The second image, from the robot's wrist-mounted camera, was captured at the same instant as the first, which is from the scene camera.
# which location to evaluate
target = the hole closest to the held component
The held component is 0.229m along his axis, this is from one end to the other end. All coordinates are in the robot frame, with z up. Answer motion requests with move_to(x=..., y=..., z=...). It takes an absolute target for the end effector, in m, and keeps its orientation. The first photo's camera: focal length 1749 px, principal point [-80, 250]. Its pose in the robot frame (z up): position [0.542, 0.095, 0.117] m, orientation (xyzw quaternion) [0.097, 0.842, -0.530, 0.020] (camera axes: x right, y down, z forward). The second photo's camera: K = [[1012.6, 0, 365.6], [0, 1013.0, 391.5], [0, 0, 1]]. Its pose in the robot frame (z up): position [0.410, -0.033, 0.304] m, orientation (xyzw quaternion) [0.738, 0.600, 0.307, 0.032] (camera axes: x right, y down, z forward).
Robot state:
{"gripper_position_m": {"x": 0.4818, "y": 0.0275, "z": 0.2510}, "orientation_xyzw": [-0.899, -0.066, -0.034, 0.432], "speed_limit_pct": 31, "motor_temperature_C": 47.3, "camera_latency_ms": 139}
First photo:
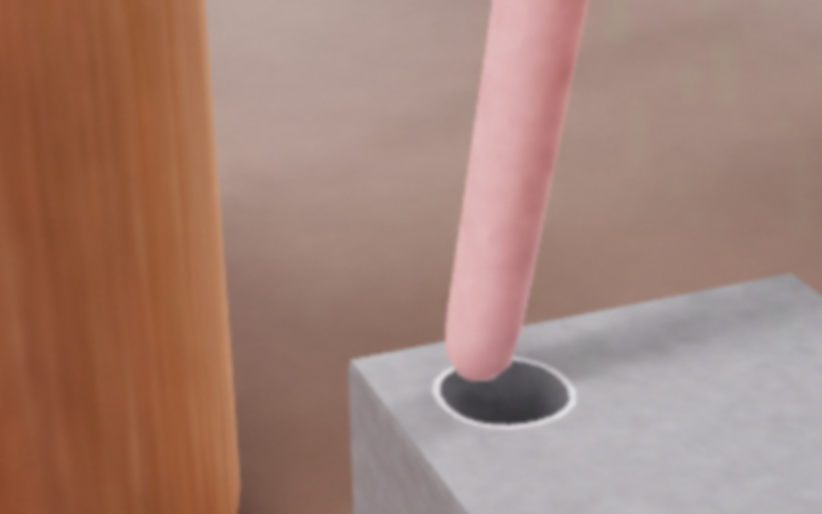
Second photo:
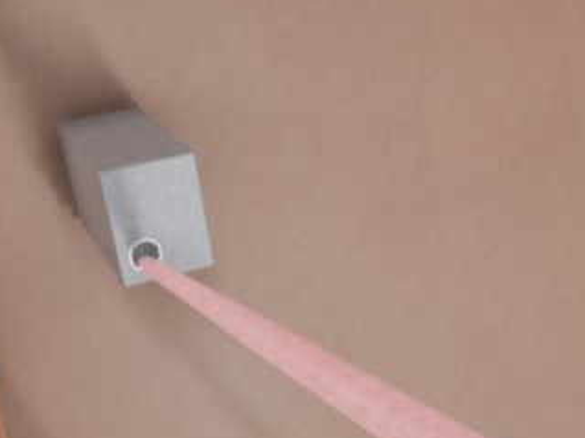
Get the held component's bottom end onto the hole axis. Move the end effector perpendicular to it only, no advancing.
move_to(x=0.4804, y=0.0285, z=0.2510)
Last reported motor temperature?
47.3 C
